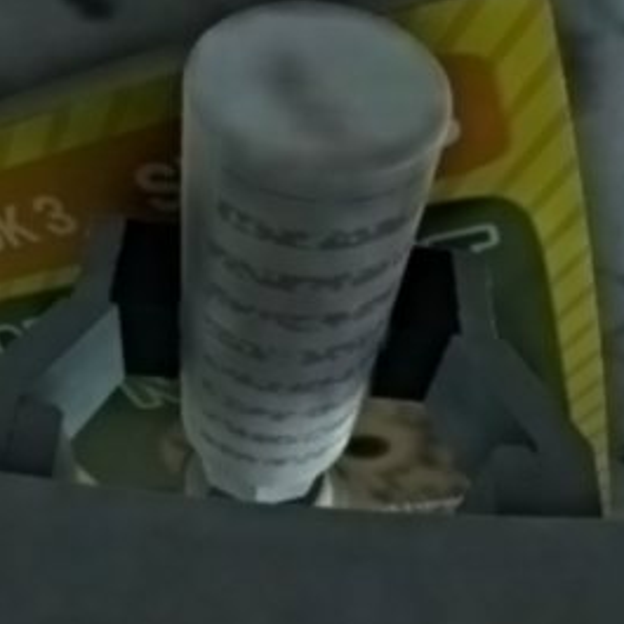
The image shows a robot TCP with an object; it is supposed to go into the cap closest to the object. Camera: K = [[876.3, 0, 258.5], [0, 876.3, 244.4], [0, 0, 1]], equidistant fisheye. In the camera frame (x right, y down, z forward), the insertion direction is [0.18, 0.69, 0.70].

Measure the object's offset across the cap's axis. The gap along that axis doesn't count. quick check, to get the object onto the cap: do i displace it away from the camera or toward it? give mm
away from the camera, 1.7 mm
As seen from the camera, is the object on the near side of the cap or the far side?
near
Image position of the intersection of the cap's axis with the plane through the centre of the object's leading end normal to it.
(238, 447)
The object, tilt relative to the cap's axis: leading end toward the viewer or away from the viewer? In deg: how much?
Away, 9°
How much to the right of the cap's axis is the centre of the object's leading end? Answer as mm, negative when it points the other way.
+4.1
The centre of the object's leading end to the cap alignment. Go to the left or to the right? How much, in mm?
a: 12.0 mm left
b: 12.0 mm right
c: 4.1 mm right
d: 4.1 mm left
d
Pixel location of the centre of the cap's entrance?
(249, 474)
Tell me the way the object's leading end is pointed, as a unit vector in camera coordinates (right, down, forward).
[-0.07, 0.64, 0.76]
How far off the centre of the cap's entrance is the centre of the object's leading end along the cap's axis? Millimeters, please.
10.2 mm
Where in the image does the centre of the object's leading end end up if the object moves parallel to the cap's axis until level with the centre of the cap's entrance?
(271, 474)
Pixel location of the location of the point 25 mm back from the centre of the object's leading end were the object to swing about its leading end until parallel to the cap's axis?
(233, 366)
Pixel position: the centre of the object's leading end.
(262, 447)
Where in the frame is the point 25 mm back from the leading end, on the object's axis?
(273, 375)
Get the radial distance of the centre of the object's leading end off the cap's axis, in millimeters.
4.4 mm
